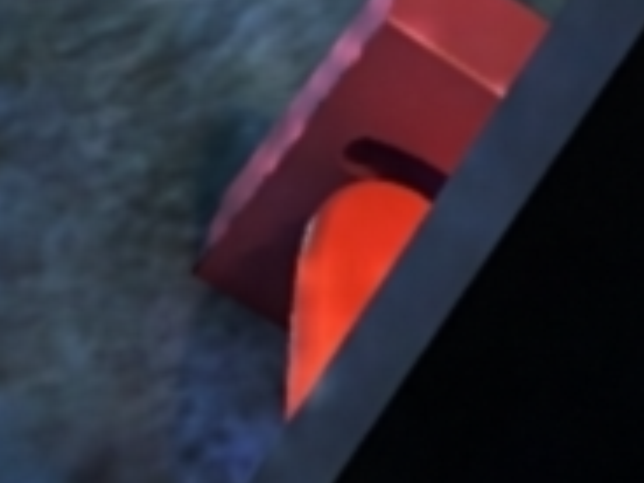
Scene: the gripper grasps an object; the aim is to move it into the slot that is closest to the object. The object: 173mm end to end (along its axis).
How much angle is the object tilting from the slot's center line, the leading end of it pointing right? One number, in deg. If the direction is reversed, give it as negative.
-5
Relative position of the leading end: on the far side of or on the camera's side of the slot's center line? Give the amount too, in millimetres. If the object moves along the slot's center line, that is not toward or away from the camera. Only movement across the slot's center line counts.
far side, 2 mm
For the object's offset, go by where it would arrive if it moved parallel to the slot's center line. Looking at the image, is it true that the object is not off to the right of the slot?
Yes
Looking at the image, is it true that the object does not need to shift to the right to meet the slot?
No
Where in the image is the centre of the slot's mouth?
(425, 191)
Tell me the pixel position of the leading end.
(406, 206)
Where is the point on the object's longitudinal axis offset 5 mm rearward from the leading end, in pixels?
(401, 230)
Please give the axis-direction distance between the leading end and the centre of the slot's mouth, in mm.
1 mm
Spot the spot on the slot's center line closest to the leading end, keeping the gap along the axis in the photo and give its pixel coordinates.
(423, 197)
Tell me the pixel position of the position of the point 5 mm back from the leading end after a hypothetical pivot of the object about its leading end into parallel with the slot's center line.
(397, 231)
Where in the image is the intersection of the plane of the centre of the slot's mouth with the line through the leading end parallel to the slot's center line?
(408, 200)
